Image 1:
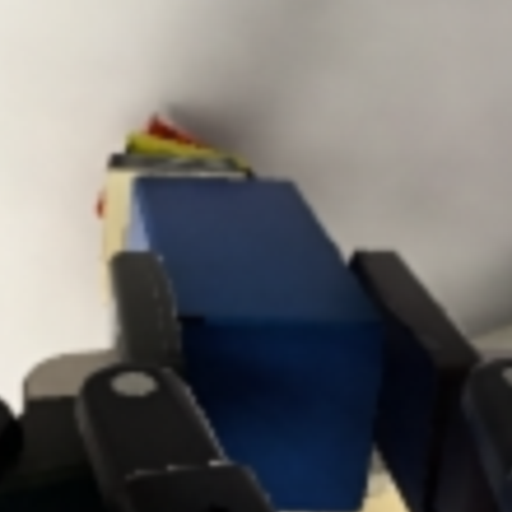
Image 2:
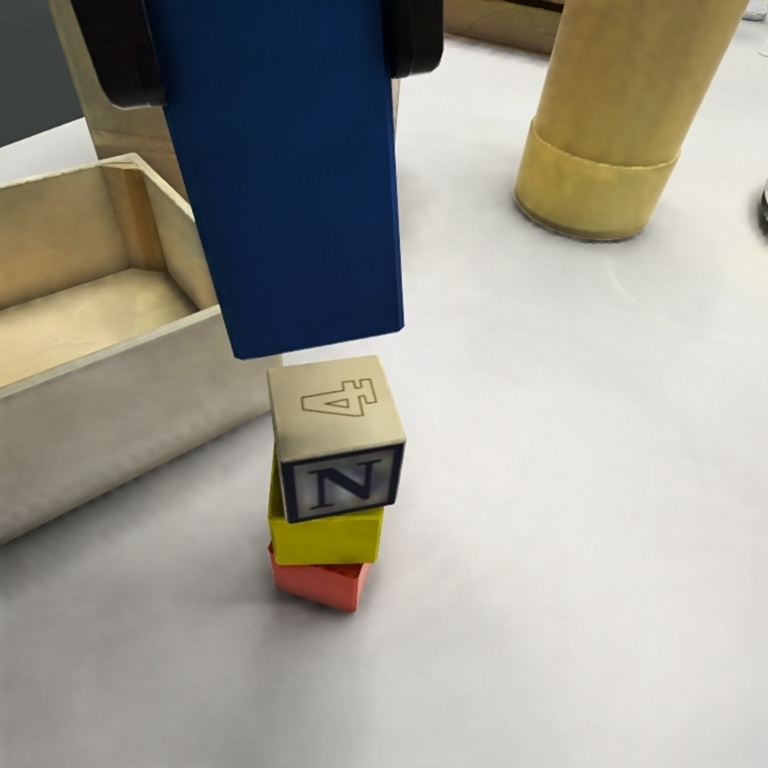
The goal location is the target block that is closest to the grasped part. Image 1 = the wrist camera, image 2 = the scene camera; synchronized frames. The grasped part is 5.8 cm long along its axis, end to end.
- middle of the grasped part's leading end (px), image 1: [206, 252]
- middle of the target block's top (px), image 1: [173, 240]
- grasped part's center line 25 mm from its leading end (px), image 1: [229, 312]
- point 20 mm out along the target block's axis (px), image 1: [177, 259]
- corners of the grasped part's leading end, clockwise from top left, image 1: [130, 172], [296, 178], [279, 328], [119, 322]
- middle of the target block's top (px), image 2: [333, 401]
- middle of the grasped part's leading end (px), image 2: [313, 308]
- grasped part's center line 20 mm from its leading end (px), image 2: [295, 203]
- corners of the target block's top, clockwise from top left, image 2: [264, 365], [378, 351], [409, 441], [277, 462]
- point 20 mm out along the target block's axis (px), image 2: [333, 340]
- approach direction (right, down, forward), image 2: [-0.07, 0.68, 0.73]
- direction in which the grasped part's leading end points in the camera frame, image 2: [0.07, 0.79, 0.61]
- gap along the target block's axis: 32.7 mm
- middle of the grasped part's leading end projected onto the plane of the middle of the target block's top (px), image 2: [317, 417]
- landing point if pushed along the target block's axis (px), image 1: [196, 221]
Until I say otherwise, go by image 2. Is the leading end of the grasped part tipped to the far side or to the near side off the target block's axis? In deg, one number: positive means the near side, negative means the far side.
10.3
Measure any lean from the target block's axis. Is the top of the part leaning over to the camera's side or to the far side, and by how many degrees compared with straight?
To the far side, 10.3 degrees.
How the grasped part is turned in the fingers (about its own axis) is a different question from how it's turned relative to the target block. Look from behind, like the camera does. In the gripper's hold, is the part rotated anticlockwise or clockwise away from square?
It's rotated clockwise by 2.9 degrees.
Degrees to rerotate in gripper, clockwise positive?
-2.9°
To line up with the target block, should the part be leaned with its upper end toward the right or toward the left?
Its upper end should be leaned toward the right.
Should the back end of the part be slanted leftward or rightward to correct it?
It should be slanted rightward.
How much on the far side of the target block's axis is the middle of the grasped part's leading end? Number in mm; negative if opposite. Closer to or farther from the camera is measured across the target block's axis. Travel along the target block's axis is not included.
-4.8
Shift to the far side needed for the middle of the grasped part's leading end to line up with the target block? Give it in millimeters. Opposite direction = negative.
4.8
